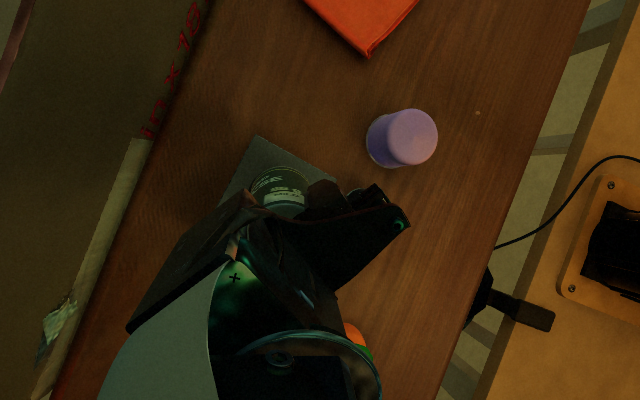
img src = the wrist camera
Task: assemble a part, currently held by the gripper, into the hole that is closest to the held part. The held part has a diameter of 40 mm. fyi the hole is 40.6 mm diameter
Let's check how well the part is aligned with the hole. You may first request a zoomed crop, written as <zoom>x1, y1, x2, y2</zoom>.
<zoom>230, 140, 330, 240</zoom>
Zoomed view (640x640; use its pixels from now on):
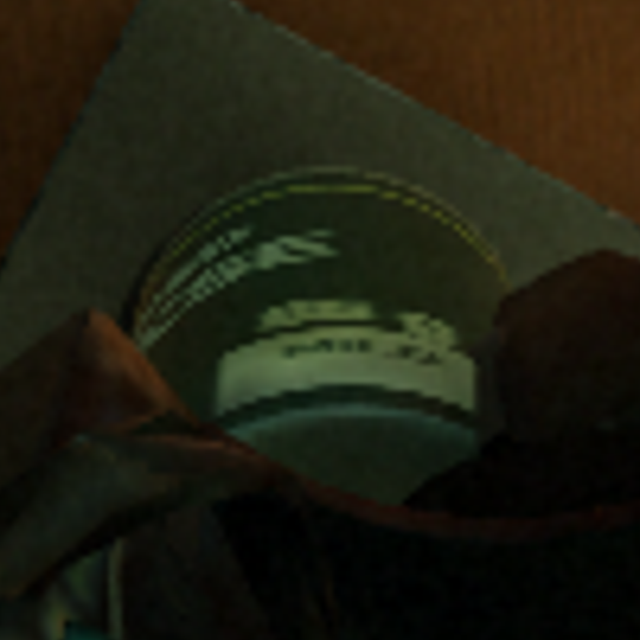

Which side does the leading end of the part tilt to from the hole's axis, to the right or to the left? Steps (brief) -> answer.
Leading end at [330, 358]
30 mm back along its center line: [336, 457]
If it were straight, that would be at [372, 379]
The difference has a component of 34.4 px to the left
At about 11.12 px/mm, that's 34.4 / 11.12 = 3.1 mm
Its rear end leans asin(3.1 / 30) = 6° that way, so its leading end points to the right
Final answer: right

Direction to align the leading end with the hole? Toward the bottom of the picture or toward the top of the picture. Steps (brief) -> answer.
Leading end at [330, 358], hole at [299, 364]
Gap along the axis ≈ 22.6 mm
Pushed straight in, it lands at [306, 346]
Its miss has a component of 18.3 px toward the top of the picture
Scale that way ≈ 8.97 px/mm
Offset = 18.3 / 8.97 = 2.0 mm
Final answer: down

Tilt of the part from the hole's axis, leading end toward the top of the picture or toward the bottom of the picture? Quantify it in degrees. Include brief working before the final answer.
Leading end at [330, 358]
30 mm back along its center line: [336, 457]
If it were straight, that would be at [372, 379]
The difference has a component of 78.3 px toward the bottom of the picture
At about 11.13 px/mm, that's 78.3 / 11.13 = 7.0 mm
Its rear end leans asin(7.0 / 30) = 13° that way, so its leading end points toward the top of the picture
Final answer: 13° up

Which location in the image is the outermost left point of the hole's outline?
[113, 367]

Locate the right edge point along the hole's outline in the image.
[478, 361]

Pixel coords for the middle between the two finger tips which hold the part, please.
[350, 569]

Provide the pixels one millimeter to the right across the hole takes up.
9.0

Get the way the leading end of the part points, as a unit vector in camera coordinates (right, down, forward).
[-0.12, -0.31, 0.94]

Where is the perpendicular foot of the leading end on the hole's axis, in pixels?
[323, 378]

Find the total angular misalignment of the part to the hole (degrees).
15
